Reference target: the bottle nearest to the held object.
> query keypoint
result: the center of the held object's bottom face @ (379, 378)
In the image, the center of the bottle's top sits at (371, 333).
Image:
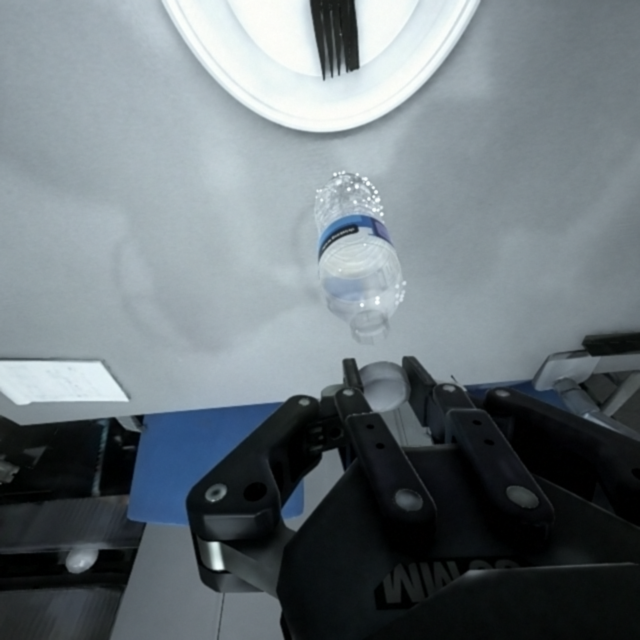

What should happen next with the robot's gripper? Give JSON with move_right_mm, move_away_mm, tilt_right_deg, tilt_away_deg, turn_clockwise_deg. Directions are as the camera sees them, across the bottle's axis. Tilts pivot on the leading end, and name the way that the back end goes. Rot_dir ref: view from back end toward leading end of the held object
{"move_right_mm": 0.3, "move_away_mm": -2.6, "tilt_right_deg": -1, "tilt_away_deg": 6, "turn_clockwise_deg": 0}
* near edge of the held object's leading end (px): (375, 360)
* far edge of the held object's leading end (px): (382, 394)
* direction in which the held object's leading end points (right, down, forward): [-0.02, -0.63, 0.78]
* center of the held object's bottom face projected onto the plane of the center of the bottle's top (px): (371, 336)
